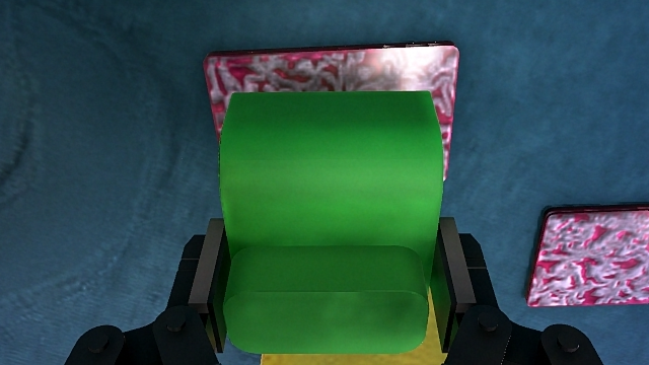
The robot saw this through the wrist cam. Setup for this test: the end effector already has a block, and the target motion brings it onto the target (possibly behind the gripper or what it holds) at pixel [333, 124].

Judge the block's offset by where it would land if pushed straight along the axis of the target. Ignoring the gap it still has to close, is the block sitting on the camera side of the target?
No

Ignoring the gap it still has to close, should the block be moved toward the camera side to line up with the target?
Yes

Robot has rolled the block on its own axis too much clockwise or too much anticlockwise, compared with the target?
clockwise

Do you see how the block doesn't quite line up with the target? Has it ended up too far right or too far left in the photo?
It's ended up too far left.

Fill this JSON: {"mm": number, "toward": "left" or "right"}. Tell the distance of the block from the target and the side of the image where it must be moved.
{"mm": 1, "toward": "right"}
